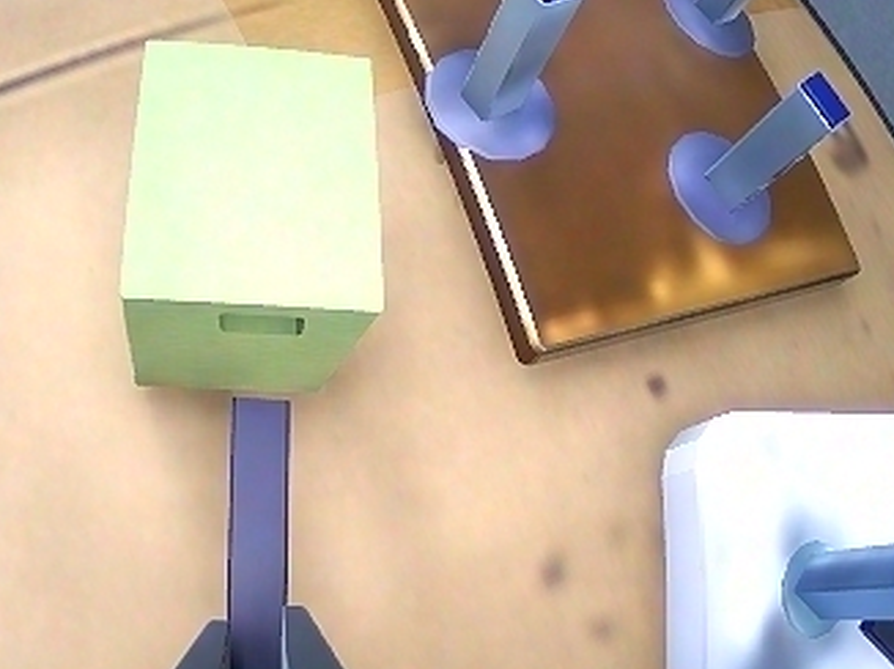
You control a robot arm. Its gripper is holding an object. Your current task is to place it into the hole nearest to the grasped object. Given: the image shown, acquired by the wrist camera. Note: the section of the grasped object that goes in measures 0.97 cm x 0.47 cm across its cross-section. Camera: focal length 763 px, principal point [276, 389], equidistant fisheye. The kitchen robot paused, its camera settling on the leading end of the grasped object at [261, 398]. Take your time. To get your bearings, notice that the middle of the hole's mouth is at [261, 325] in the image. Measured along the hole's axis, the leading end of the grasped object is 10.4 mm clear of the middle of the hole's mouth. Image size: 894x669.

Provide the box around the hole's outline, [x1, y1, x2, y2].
[218, 313, 304, 335]

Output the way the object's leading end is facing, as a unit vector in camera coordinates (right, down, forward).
[0.02, -0.97, 0.25]

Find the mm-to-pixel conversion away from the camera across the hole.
2.1

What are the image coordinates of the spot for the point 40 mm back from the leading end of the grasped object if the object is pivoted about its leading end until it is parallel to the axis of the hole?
[258, 653]

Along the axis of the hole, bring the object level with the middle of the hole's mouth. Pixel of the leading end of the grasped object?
[262, 335]

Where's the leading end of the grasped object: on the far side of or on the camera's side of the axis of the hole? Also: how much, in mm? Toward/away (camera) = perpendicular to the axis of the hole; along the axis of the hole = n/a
far side, 5.4 mm

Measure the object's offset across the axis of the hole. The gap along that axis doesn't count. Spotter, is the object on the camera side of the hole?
No

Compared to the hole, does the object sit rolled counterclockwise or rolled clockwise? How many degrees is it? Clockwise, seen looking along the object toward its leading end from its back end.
0°
